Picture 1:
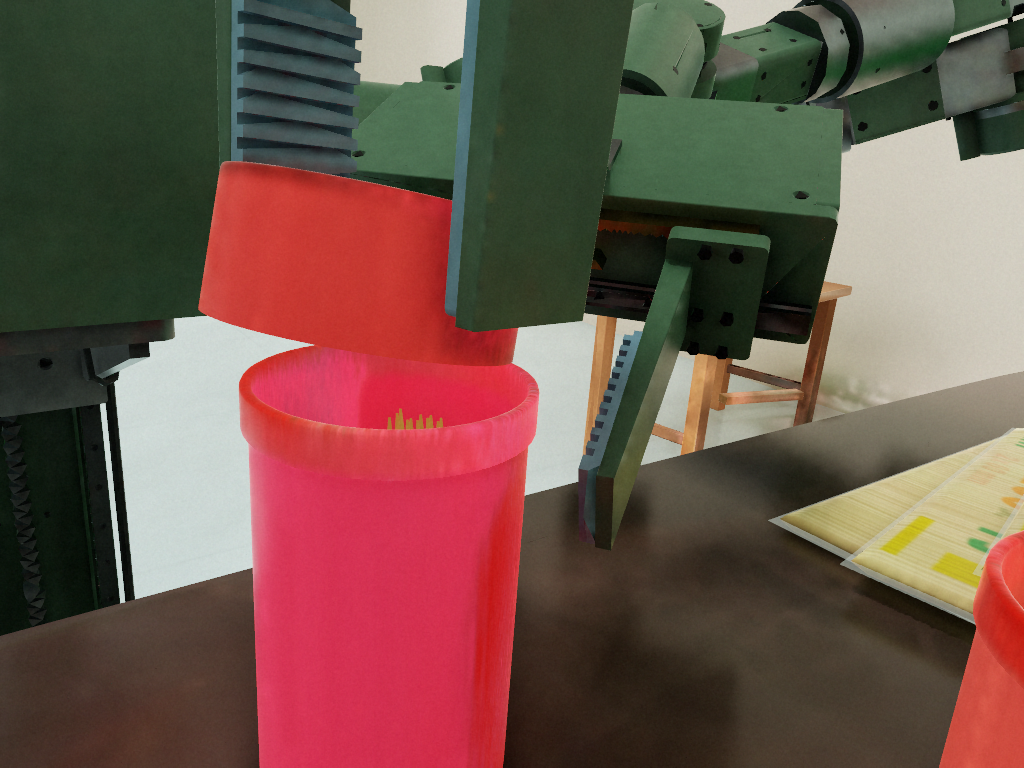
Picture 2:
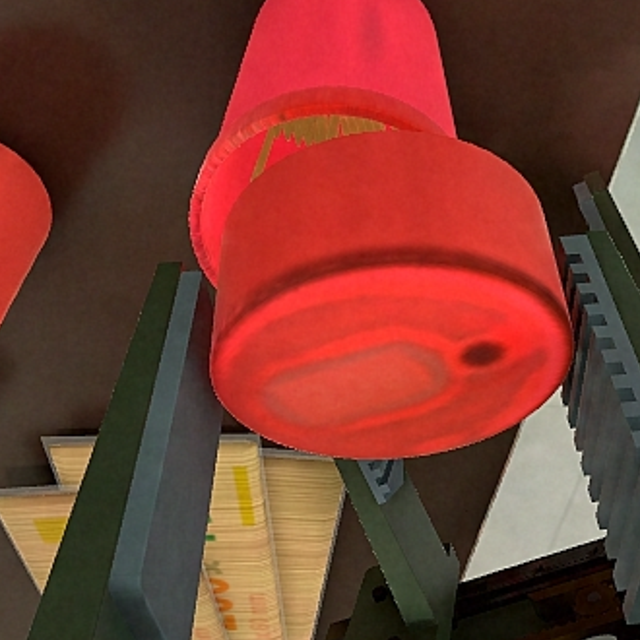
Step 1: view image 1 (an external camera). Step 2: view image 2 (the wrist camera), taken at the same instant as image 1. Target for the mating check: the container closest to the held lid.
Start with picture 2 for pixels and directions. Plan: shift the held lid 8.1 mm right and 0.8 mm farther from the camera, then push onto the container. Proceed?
Not yet. That move goes the wrong way. Tilt the held lid's tail end 2° left and 12° closer to the camera, pivoting on its leading end. Shift the held lid 8.1 mm left and 0.8 mm farther from the camera. Then guide it straight on.
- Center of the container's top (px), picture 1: (393, 378)
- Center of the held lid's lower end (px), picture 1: (362, 332)
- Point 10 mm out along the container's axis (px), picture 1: (395, 318)
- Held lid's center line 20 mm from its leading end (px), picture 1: (382, 212)
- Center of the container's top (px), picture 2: (335, 235)
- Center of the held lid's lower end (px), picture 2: (386, 253)
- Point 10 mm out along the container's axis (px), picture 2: (333, 273)
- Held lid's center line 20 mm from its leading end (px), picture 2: (394, 361)
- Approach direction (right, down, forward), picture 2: [-0.05, -0.55, 0.84]
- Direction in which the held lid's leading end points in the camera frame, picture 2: [-0.08, -0.70, 0.70]
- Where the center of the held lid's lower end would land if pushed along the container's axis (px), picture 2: (385, 231)
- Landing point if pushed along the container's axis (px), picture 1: (362, 365)
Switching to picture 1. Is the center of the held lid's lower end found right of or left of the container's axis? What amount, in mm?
Left, 5.2 mm
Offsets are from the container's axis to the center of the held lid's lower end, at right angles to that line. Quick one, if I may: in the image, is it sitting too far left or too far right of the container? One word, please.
left
